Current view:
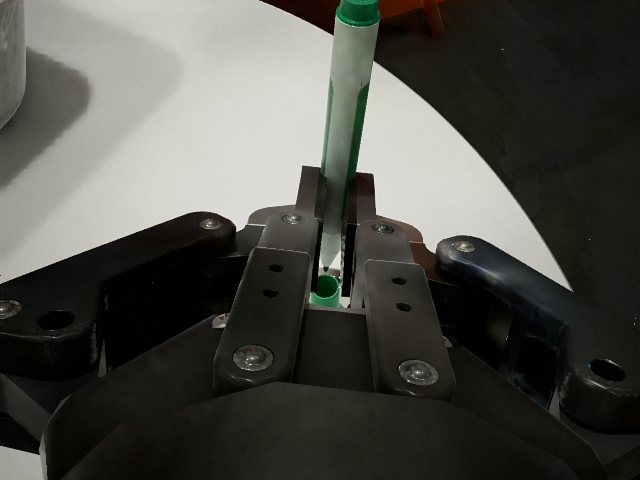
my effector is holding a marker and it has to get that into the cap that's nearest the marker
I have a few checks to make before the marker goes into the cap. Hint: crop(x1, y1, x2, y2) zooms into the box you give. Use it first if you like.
crop(260, 200, 390, 330)
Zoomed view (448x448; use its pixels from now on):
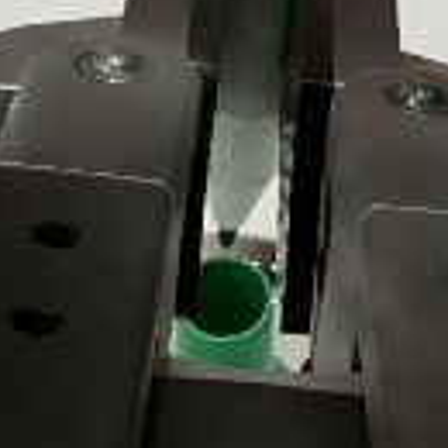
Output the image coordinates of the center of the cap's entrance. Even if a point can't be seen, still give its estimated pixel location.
(223, 297)
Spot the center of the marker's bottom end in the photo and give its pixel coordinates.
(225, 251)
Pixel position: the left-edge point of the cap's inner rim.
(178, 298)
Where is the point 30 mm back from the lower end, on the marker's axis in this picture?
(251, 39)
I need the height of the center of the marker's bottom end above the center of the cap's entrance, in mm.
14 mm
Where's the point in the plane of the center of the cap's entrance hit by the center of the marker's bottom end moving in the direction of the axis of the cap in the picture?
(225, 317)
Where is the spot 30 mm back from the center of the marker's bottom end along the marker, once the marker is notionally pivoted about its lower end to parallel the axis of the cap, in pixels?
(224, 79)
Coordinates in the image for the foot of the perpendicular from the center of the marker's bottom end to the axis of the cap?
(222, 231)
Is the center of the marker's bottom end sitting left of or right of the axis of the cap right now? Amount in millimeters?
0 mm
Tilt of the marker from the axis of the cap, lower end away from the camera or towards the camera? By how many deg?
Towards, 8.8°
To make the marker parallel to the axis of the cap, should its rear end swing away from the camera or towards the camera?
Towards
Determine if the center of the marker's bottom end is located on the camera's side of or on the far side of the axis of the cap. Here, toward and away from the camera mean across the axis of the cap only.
Camera's side
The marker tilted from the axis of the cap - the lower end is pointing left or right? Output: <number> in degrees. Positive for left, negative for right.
+4.8
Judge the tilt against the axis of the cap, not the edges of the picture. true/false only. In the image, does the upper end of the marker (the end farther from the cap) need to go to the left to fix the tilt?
true
